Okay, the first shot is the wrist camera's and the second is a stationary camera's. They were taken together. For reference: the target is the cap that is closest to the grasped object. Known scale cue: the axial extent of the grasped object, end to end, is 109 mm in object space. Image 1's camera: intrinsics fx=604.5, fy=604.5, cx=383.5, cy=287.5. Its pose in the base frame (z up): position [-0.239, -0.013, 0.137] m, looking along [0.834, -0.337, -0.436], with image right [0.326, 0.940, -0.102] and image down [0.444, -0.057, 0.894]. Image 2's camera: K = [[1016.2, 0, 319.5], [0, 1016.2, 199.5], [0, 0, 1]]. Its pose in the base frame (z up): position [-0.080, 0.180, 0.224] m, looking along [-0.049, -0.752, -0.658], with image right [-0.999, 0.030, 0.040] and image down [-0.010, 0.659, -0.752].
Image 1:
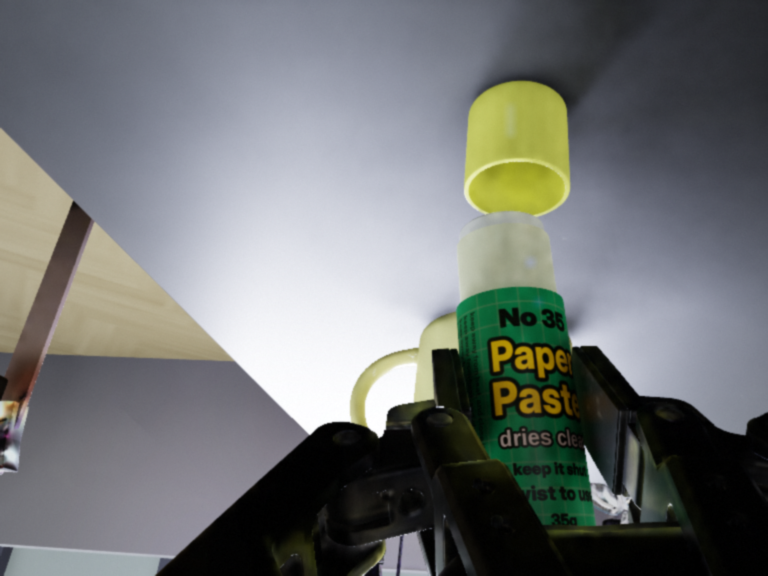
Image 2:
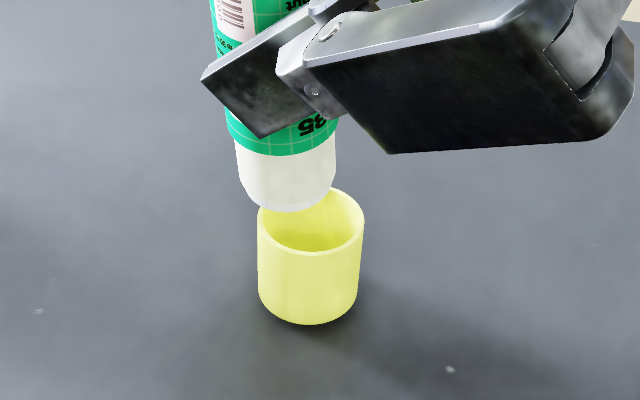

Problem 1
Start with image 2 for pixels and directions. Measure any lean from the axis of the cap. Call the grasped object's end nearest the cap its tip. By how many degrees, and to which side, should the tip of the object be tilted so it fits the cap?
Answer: 4° to the left
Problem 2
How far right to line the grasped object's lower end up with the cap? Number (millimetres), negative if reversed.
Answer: +7
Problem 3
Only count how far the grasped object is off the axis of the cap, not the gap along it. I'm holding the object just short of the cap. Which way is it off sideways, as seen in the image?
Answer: Left.
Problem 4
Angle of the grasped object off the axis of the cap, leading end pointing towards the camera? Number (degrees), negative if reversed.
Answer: -6
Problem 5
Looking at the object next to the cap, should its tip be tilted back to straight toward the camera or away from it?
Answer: Its tip should be tilted back toward the camera.
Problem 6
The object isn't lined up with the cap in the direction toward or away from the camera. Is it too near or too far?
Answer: Too far
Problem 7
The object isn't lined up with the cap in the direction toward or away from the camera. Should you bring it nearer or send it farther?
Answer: Nearer
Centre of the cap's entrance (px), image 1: x=516, y=191
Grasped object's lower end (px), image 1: x=500, y=230
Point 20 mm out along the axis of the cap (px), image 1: x=515, y=250
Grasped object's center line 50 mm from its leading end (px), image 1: x=518, y=396
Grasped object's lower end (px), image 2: x=288, y=181
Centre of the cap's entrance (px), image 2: x=310, y=218
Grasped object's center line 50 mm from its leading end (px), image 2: x=276, y=40
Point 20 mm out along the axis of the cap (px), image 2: x=313, y=163
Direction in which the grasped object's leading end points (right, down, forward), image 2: [0.04, 0.68, 0.73]
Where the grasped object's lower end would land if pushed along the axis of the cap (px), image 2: x=287, y=205
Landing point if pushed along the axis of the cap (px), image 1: x=501, y=205
